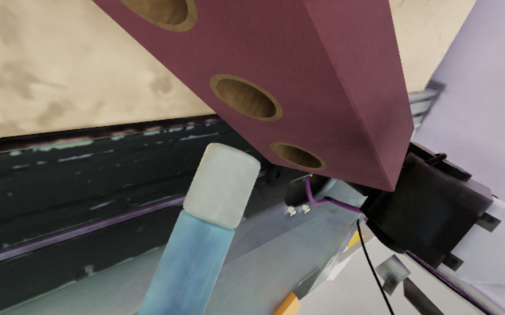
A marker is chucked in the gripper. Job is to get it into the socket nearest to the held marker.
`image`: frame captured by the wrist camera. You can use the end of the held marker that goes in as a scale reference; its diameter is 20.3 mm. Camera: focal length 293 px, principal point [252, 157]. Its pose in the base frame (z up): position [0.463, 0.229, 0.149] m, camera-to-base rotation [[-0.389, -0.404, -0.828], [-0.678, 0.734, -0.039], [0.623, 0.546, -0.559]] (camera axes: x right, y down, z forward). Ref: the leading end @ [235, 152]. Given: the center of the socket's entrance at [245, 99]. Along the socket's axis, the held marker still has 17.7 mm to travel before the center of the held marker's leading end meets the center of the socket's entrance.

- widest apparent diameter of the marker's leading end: 56 px
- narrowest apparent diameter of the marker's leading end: 9 px
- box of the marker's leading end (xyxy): [209, 140, 262, 163]
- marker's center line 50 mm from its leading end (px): [180, 290]
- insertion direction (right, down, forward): [0.41, -0.88, 0.24]
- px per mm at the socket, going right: 2.8
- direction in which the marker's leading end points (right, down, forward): [0.36, -0.92, 0.16]
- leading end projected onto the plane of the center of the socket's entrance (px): [255, 111]

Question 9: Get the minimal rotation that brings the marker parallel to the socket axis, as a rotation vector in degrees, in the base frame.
[0, 2, -5]

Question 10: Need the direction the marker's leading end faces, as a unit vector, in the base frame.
[0.10, -0.92, -0.37]

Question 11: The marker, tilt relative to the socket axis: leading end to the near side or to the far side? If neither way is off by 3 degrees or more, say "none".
near side

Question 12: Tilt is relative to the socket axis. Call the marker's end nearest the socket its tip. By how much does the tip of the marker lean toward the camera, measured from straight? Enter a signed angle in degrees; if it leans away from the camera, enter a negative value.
4°

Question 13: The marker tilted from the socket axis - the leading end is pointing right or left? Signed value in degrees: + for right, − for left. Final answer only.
-4

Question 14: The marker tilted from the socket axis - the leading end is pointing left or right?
left

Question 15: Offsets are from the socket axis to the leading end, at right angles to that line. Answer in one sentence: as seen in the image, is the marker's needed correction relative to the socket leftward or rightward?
Its needed correction is leftward.

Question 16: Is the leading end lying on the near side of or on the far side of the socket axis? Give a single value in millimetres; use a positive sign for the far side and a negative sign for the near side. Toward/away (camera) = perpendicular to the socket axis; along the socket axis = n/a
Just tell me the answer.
5

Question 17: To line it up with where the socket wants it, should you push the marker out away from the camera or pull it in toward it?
Pull in
